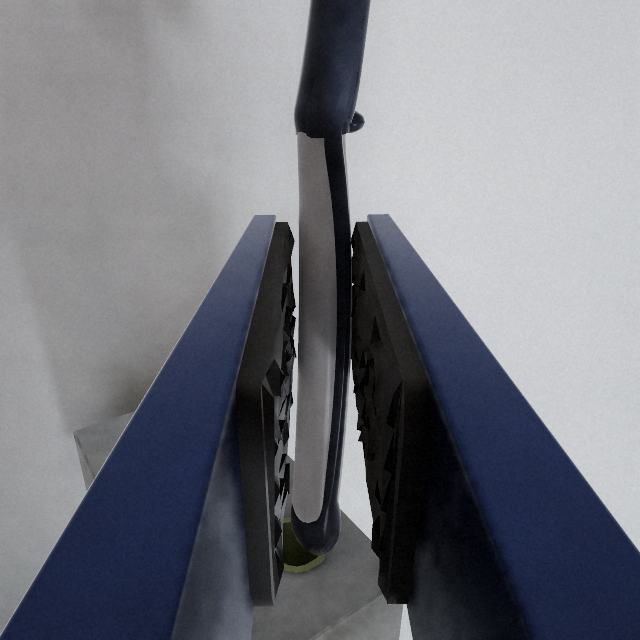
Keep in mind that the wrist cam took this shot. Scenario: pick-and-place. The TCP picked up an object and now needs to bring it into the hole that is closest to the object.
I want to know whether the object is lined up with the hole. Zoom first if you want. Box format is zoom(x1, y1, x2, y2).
zoom(180, 280, 540, 640)
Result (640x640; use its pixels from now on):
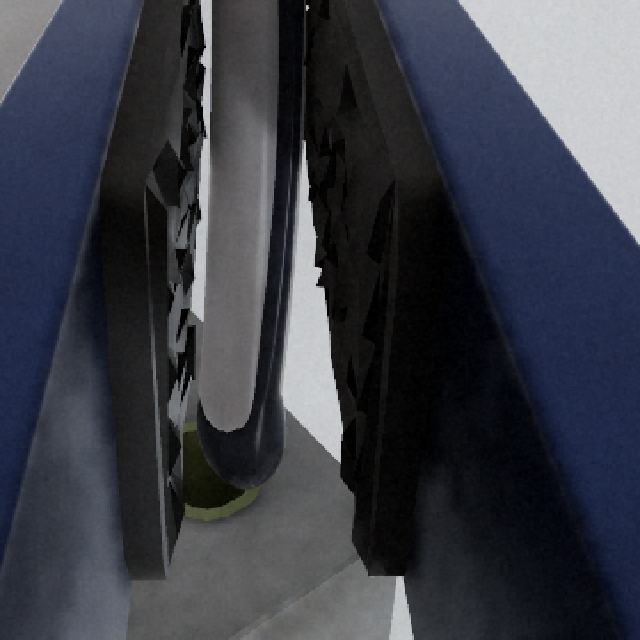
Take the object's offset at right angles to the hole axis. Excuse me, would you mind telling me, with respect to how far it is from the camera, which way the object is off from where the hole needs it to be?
Too near the camera
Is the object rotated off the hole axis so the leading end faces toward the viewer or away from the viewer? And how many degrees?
Away, 1 deg
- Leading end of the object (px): (240, 462)
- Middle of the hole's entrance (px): (205, 467)
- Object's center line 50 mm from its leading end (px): (249, 79)
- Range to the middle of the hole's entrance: 13.1 cm
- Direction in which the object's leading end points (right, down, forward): [-0.02, 0.90, 0.44]
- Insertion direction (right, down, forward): [-0.01, 0.90, 0.43]
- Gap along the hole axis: 9.7 mm
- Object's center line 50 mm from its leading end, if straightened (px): (246, 76)
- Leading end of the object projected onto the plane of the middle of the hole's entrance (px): (239, 520)
